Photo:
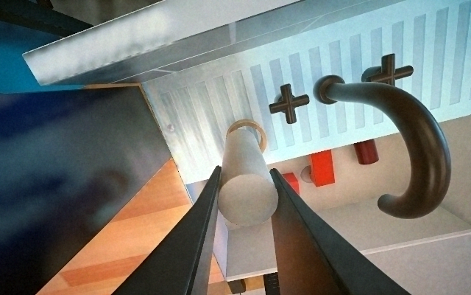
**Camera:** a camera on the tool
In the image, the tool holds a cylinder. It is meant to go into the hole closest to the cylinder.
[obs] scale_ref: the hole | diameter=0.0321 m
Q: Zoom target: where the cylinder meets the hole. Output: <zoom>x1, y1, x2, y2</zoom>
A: <zoom>160, 90, 300, 230</zoom>
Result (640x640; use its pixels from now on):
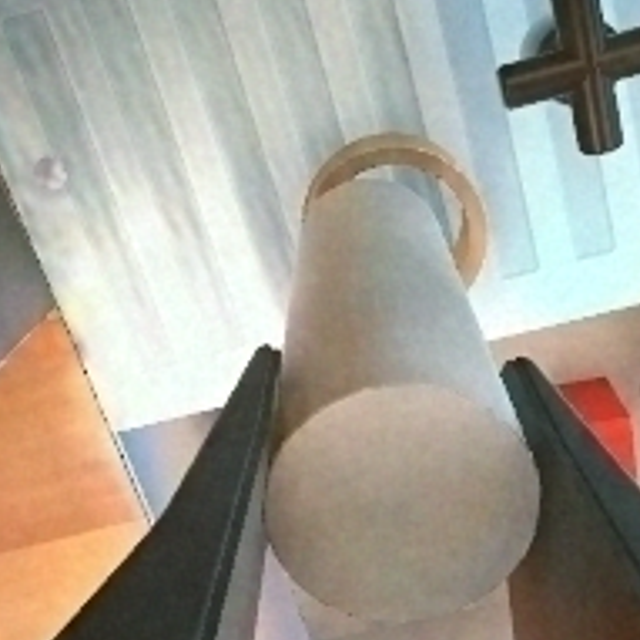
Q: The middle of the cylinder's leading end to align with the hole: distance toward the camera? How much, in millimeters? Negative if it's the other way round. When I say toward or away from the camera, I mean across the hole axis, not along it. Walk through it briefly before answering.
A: Leading end at (369, 248), hole at (394, 239)
Gap along the axis ≈ 10.5 mm
Pushed straight in, it lands at (368, 232)
Its miss has a component of 10.1 px toward the camera
Scale that way ≈ 4.46 px/mm
Offset = 10.1 / 4.46 = 2.3 mm
So: -2.3
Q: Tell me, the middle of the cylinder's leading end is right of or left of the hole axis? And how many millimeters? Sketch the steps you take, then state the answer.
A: Leading end at (369, 248), hole at (394, 239)
Gap along the axis ≈ 10.5 mm
Pushed straight in, it lands at (368, 232)
Its miss has a component of 24.9 px left
Scale that way ≈ 4.67 px/mm
Offset = 24.9 / 4.67 = 5.3 mm
So: Left, 5.3 mm
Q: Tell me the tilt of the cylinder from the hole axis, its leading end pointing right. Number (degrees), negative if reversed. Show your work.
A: Leading end at (369, 248)
50 mm back along its center line: (382, 354)
If it were straight, that would be at (377, 358)
The difference has a component of 5.4 px right
At about 6.81 px/mm, that's 5.4 / 6.81 = 0.8 mm
Its rear end leans asin(0.8 / 50) = 1° that way, so its leading end points left
So: -1
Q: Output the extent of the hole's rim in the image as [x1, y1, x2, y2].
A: [319, 164, 470, 309]
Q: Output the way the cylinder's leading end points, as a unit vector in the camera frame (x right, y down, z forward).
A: [-0.01, -0.32, 0.95]
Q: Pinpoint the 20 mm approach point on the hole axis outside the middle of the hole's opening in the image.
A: (399, 272)
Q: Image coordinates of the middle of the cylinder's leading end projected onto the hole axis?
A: (397, 255)
